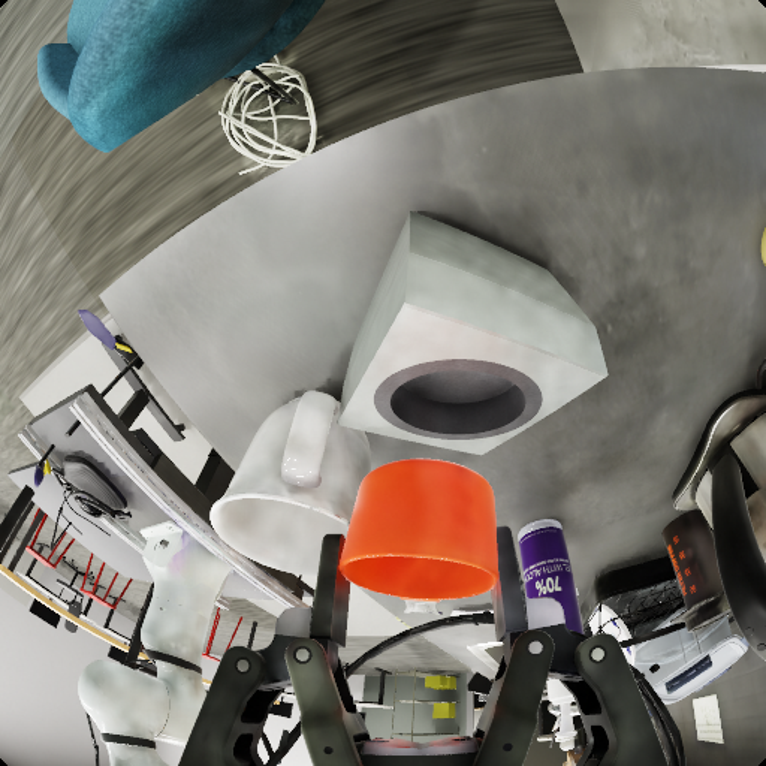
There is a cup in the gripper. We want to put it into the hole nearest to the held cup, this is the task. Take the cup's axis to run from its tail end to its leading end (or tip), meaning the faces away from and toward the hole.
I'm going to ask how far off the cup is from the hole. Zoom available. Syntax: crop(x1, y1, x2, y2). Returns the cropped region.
crop(260, 280, 640, 660)
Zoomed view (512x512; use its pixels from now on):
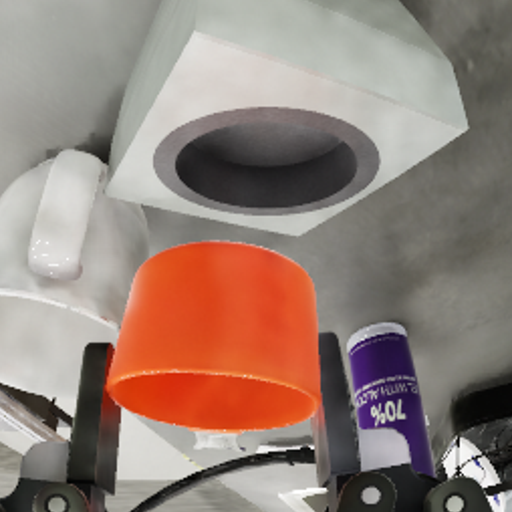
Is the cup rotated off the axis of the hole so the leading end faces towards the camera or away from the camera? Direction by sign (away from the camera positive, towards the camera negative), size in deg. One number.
+16
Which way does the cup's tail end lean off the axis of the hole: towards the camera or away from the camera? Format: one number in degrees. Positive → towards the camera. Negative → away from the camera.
+16
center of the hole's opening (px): [266, 172]
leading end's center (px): [224, 287]
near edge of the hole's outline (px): [270, 122]
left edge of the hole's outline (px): [175, 170]
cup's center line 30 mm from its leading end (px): [214, 388]
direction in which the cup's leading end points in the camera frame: [0.14, -0.69, 0.71]
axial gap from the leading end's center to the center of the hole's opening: 35.9 mm
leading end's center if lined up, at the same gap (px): [264, 287]
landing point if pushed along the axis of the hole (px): [230, 174]
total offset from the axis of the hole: 11.4 mm
